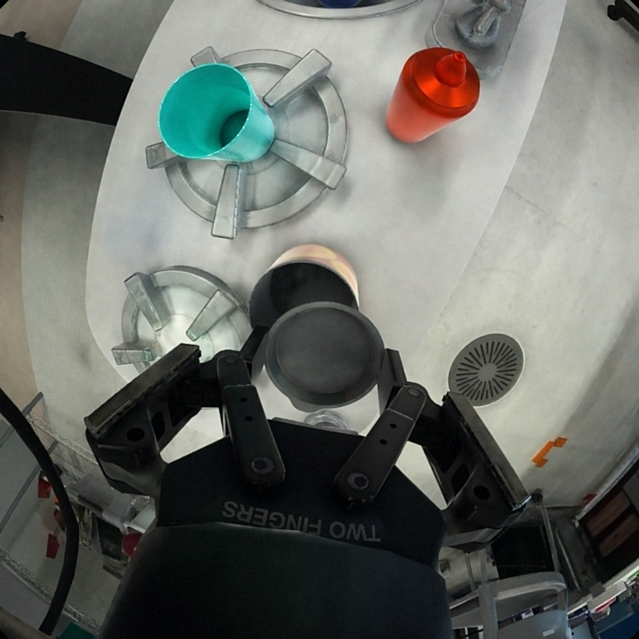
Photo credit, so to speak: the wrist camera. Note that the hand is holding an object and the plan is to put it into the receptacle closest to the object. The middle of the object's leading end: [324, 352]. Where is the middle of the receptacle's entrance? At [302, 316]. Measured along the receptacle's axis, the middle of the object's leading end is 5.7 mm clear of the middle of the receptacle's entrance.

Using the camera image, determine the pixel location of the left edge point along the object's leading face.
[274, 341]
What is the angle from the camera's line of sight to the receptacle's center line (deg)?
23°
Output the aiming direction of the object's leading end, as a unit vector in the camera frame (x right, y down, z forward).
[0.06, -0.38, 0.92]
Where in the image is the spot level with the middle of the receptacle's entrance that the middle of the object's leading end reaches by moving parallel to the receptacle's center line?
[325, 347]
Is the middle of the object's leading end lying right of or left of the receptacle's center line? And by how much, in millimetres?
right, 16 mm
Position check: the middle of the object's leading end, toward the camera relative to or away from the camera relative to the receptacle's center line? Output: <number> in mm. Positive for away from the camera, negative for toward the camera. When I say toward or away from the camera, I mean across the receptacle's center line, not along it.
16
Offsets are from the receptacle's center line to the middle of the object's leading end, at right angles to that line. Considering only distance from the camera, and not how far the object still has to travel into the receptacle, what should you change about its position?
Move it closer to the camera
